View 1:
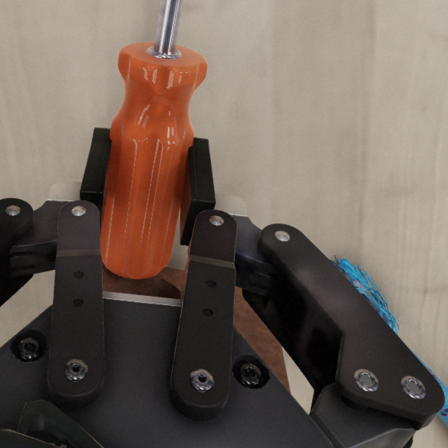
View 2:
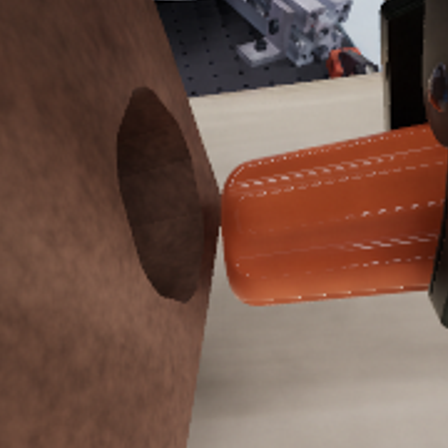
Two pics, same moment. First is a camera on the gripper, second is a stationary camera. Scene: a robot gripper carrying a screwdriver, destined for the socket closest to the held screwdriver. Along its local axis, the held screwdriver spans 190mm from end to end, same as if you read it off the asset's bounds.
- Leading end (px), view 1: (132,261)
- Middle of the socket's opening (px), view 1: (148,309)
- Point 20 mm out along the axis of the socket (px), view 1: (161,273)
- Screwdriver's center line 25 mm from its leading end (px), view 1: (140,208)
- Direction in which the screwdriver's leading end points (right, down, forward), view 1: [-0.10, 0.88, 0.46]
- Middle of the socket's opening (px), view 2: (169,203)
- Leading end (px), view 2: (226,241)
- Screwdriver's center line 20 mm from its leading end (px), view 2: (330,225)
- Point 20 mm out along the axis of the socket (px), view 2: (294,174)
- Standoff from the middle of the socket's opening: 3.9 mm
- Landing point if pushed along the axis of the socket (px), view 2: (208,244)
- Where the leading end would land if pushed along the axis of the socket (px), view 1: (130,268)
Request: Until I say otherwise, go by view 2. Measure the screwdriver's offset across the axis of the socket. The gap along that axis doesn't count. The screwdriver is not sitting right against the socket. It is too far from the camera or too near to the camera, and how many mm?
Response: Too far from the camera, by 18.8 mm.
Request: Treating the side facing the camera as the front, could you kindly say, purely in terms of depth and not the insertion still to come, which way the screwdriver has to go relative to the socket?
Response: Toward the front
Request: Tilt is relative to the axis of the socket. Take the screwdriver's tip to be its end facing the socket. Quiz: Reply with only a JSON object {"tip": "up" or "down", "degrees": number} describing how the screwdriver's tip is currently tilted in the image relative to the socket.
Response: {"tip": "up", "degrees": 2}
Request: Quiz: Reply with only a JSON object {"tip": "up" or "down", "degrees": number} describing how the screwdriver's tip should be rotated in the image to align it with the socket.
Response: {"tip": "down", "degrees": 2}
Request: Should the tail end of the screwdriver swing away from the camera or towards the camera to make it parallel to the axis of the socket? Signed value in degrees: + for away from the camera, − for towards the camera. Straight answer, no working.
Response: -9
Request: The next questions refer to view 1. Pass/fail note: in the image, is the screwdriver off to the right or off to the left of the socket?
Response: Off to the left
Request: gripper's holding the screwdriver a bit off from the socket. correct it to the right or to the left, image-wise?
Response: to the right
